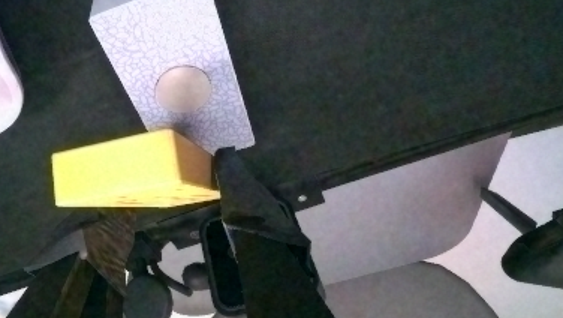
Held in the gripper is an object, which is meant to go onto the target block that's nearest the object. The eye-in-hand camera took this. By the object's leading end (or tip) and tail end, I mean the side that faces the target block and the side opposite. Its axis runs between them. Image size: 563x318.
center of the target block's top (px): [183, 91]
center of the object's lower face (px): [164, 159]
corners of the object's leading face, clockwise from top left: [47, 151], [171, 123], [230, 164], [162, 177]
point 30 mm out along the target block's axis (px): [194, 155]
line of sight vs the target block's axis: 36°
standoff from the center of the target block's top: 30.0 mm
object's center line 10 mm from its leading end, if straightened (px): [167, 188]
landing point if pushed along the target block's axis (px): [159, 94]
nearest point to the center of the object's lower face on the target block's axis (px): [194, 155]
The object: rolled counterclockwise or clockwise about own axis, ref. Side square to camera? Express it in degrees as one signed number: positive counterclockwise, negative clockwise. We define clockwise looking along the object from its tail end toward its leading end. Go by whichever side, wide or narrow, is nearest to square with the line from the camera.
16
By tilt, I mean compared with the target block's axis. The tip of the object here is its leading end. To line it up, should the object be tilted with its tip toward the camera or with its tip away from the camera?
Tilt it 36° with its tip away from the camera.
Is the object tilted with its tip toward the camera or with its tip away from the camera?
It's tilted 36° with its tip toward the camera.
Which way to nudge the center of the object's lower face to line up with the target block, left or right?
right
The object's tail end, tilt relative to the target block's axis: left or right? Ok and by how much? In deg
right, 2°
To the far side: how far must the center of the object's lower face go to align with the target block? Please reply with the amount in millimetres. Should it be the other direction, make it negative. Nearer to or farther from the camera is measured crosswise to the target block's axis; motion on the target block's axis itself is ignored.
-0.3
